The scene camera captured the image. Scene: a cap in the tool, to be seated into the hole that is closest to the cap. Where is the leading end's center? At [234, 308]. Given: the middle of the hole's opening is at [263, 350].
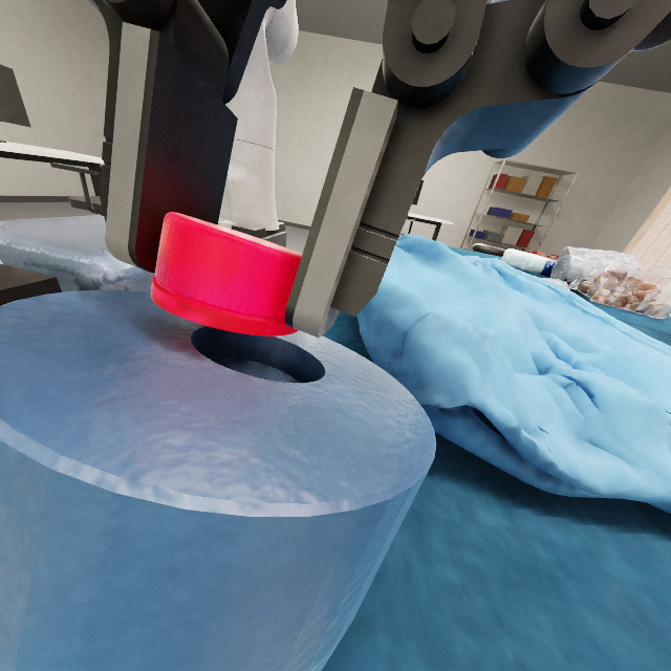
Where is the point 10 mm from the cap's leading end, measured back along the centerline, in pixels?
[244, 265]
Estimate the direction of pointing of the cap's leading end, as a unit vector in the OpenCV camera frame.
[-0.32, 0.90, 0.28]
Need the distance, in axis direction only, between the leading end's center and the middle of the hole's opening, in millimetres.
8.5 mm
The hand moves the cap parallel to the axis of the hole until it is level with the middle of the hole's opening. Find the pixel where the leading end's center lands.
[224, 342]
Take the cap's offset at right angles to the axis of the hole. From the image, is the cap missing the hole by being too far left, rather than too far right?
Yes
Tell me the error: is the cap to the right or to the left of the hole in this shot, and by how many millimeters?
To the left, 9.2 millimeters
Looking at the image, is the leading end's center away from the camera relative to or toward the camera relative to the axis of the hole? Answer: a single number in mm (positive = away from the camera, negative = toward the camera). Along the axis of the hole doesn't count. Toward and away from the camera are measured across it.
-1.2
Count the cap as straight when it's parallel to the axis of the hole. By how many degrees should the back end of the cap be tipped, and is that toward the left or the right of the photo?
3°, toward the right.
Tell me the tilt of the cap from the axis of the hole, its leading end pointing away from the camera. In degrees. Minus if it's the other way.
5
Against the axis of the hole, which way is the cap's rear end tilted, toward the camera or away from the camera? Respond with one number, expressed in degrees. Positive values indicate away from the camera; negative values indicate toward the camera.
-5
